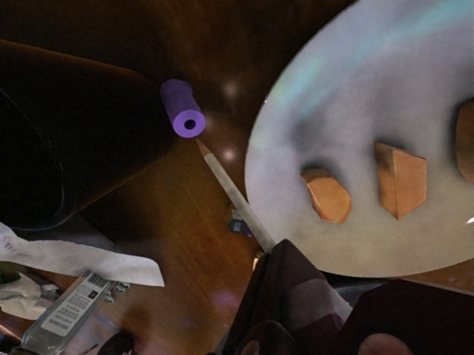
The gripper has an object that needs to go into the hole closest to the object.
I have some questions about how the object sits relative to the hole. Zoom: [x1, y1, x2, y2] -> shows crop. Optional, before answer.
[150, 90, 250, 190]
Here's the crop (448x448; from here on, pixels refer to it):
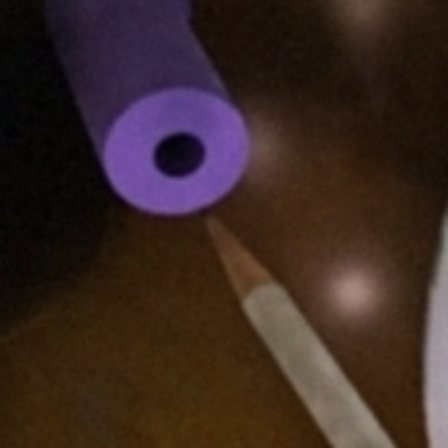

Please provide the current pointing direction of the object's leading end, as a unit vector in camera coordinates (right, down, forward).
[-0.52, -0.70, 0.49]

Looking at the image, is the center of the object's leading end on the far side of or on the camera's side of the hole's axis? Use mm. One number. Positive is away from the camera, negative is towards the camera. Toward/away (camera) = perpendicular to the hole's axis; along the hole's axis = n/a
6

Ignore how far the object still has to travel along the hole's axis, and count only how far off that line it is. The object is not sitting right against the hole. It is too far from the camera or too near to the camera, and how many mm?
Too far from the camera, by 6 mm.

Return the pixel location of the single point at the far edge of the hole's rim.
x=189, y=175

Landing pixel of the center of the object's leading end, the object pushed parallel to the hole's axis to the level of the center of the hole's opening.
x=192, y=188

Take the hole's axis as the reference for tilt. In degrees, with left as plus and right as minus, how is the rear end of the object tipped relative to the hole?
-6°

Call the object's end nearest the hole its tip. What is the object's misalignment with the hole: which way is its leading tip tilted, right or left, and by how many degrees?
Left, 6 degrees

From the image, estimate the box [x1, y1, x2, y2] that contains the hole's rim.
[153, 133, 205, 177]

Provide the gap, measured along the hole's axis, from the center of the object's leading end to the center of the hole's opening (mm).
5

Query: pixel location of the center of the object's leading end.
x=202, y=208

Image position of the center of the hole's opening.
x=179, y=155
